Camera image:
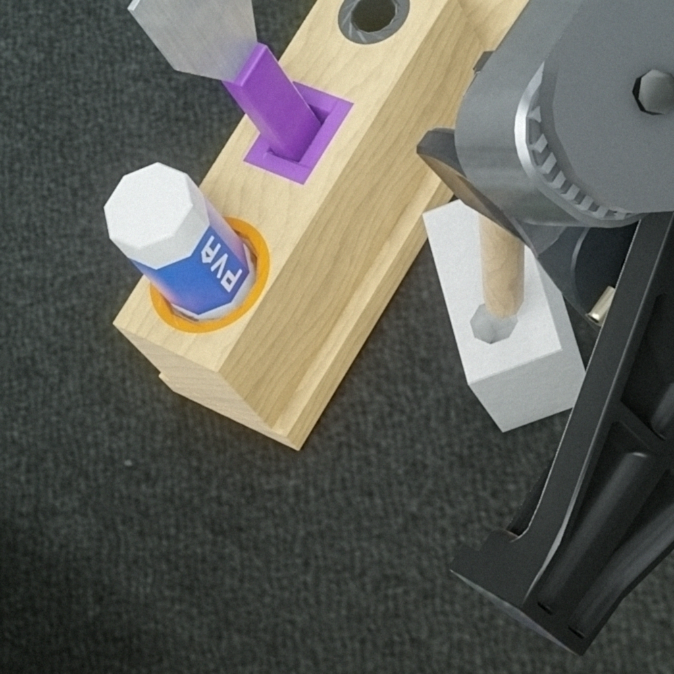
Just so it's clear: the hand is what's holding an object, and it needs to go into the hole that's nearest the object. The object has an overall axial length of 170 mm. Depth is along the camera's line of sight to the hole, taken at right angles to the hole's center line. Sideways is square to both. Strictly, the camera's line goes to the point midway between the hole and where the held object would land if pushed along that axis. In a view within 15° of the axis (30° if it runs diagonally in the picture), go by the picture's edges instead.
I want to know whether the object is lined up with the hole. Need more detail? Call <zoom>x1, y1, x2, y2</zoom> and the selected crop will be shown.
<zoom>370, 160, 570, 360</zoom>
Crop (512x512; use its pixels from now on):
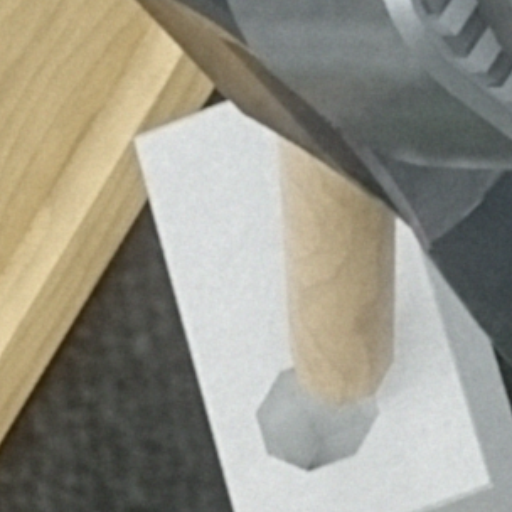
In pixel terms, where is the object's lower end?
(341, 356)
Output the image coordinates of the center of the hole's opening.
(317, 412)
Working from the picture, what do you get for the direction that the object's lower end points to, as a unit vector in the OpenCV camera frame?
[0.08, 0.21, 0.98]
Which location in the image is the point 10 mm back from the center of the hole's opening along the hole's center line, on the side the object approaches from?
(289, 371)
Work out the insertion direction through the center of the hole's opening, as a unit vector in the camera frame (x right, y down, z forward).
[0.35, 0.43, 0.84]
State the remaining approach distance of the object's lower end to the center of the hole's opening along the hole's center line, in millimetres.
8.1 mm
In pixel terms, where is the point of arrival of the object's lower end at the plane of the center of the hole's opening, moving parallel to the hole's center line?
(363, 390)
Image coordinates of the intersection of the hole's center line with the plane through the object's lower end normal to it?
(295, 379)
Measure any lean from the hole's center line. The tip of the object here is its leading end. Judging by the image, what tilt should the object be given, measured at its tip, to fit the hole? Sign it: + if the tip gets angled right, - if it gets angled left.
7°
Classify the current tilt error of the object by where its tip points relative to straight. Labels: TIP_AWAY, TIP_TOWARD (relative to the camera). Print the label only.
TIP_AWAY
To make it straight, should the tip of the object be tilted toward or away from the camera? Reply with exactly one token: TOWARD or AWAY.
TOWARD
